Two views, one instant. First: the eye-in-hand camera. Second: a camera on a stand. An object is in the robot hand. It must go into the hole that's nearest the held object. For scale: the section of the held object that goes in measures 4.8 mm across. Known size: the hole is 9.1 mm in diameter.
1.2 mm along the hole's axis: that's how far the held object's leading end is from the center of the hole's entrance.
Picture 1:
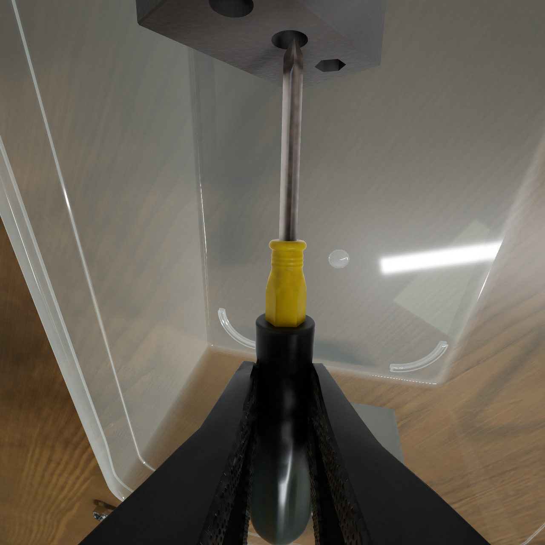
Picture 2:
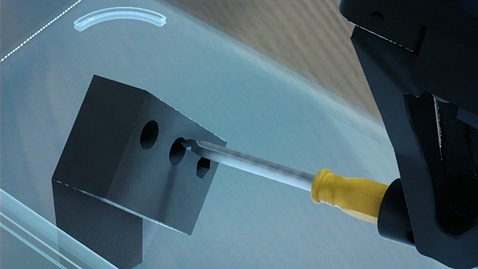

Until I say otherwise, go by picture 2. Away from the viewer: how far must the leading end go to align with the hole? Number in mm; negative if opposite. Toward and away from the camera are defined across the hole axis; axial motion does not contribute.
1
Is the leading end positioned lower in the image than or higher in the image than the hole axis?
Higher
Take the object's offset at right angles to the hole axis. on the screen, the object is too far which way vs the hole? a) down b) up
b
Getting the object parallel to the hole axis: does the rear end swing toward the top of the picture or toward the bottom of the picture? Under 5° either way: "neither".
neither
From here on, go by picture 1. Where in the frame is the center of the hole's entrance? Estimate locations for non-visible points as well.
(289, 40)
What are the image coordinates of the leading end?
(294, 39)
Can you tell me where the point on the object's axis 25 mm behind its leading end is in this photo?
(290, 150)
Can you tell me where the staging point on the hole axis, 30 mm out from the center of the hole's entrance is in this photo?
(286, 167)
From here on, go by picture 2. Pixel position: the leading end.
(181, 142)
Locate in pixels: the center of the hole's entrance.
(177, 151)
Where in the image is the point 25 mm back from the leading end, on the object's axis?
(250, 163)
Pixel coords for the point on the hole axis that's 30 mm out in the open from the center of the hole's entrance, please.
(259, 178)
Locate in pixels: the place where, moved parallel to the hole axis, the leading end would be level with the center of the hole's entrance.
(178, 141)
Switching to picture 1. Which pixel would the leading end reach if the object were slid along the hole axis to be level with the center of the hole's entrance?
(294, 33)
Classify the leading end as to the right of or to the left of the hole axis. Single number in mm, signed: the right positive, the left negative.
1
